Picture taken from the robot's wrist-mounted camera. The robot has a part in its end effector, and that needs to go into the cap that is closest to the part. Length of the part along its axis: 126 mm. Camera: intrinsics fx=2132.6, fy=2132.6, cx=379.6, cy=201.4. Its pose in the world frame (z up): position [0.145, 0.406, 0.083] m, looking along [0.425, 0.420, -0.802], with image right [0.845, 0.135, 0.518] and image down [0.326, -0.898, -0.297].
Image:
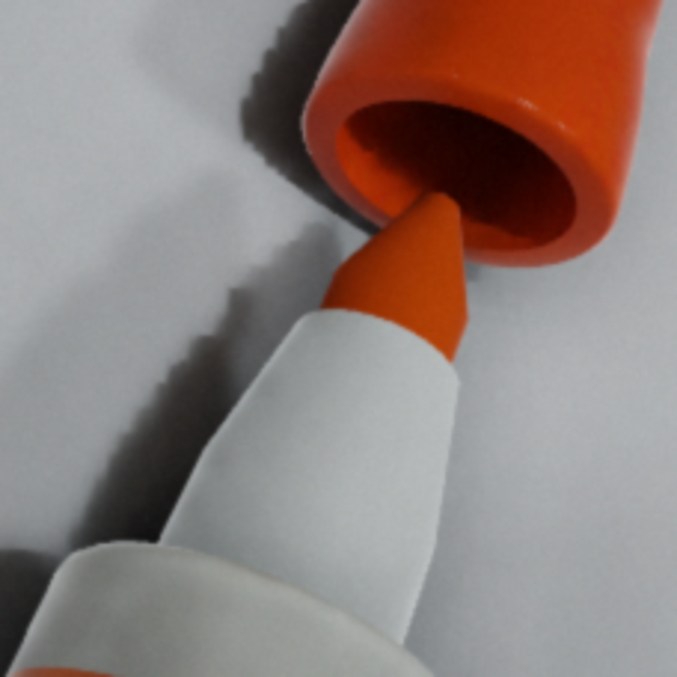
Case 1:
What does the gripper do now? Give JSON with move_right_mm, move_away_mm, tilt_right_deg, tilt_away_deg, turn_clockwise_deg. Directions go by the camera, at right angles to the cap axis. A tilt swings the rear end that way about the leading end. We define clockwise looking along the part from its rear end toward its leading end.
{"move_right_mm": 0.2, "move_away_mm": 1.7, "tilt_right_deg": 2, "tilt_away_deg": 0, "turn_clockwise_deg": 0}
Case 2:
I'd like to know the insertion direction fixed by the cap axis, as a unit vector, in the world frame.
[0.22, 0.98, 0.00]
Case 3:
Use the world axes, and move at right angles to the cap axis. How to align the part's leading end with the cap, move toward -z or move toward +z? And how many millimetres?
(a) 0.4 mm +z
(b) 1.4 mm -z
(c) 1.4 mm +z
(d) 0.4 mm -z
b
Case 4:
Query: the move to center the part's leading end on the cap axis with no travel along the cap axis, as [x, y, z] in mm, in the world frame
[0.8, -0.2, -1.4]
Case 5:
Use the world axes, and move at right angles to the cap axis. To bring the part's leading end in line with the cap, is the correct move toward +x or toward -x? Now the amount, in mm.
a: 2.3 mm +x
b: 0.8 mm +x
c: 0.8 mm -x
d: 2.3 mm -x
b
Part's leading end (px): x=444, y=193
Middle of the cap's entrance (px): x=455, y=178
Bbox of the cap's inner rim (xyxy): [336, 100, 575, 250]
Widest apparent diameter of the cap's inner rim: 250 px
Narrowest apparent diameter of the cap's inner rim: 129 px
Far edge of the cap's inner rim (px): x=433, y=236
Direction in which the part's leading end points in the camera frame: [0.34, -0.80, 0.50]
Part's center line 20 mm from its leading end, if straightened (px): x=288, y=610
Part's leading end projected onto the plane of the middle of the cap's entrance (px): x=457, y=158
